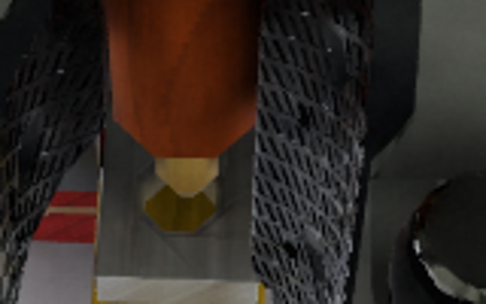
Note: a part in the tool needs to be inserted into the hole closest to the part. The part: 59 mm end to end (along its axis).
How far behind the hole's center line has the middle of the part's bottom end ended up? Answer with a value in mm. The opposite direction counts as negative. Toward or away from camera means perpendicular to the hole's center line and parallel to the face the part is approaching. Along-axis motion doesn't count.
0.1
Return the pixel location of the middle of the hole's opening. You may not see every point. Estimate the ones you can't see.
x=179, y=193
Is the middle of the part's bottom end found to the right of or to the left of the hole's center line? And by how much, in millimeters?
Right, 0.7 mm
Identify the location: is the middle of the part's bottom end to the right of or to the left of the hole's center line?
Right
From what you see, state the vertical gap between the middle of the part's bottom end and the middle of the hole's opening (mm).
2.4 mm
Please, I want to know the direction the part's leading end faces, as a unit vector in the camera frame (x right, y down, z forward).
[0.02, 0.66, 0.75]
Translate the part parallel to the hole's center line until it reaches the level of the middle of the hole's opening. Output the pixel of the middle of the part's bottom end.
x=187, y=192
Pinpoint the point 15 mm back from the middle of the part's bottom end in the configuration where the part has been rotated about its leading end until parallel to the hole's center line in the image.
x=187, y=115
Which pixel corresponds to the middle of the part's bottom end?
x=187, y=183
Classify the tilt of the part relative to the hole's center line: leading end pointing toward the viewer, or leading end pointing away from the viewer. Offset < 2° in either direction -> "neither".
Toward
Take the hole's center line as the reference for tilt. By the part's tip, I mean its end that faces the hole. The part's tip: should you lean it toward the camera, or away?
away
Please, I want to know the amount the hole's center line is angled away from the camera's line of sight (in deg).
23°
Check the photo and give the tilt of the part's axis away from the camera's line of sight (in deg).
29°
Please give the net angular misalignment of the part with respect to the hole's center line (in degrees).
6°
